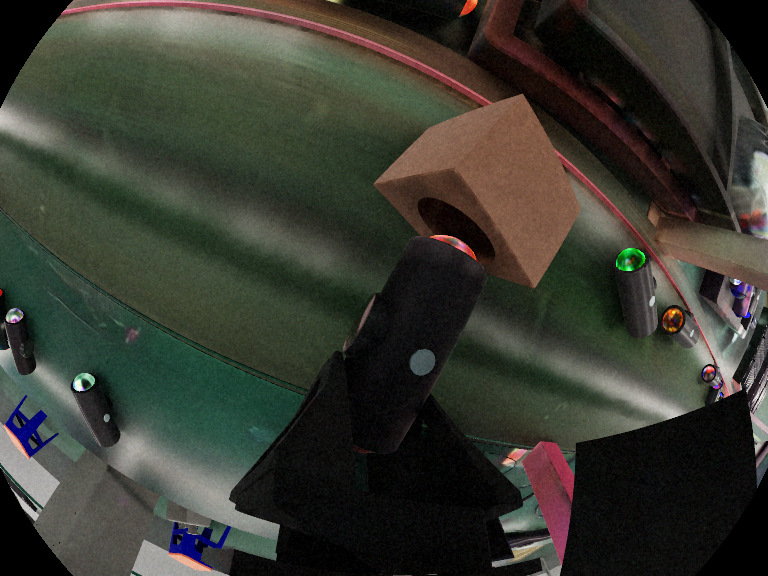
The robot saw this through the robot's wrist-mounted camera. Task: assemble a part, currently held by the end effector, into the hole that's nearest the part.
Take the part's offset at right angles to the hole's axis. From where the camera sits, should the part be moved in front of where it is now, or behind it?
in front

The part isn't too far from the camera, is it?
Yes, it is.

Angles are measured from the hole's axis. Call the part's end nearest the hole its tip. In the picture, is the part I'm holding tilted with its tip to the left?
Yes

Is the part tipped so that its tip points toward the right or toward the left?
Its tip points toward the left.

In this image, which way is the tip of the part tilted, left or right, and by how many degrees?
Left, 11.6 degrees

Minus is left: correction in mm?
-3.8 mm
